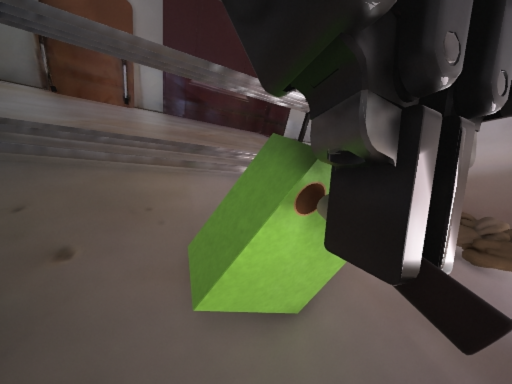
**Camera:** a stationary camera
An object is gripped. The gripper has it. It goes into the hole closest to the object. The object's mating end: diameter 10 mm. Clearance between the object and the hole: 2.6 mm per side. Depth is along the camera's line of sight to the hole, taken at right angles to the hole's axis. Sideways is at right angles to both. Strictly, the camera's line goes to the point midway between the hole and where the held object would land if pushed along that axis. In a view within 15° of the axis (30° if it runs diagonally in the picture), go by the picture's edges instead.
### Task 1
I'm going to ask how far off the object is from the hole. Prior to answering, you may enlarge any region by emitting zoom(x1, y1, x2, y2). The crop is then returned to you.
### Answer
zoom(270, 150, 370, 250)
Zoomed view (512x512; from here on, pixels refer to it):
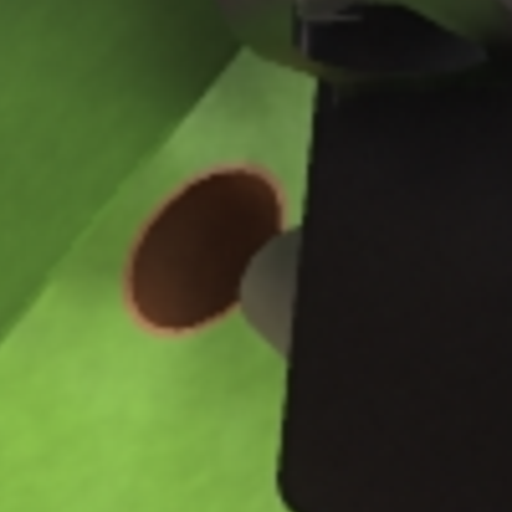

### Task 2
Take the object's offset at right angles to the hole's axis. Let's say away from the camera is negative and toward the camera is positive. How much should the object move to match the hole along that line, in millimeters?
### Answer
+1.0 mm

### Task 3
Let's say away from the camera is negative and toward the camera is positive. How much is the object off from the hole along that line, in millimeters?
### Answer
-1.0 mm
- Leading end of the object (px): (291, 274)
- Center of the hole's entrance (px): (207, 253)
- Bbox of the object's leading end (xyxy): [234, 218, 348, 327]
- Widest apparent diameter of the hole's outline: 185 px
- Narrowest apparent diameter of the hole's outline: 118 px
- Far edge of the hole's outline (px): (253, 285)
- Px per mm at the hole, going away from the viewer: 7.7
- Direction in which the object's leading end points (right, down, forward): [-0.27, -0.48, 0.84]
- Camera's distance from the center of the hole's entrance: 7.5 cm
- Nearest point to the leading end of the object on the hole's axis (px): (264, 295)
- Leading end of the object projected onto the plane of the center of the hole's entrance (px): (232, 234)
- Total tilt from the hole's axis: 7°
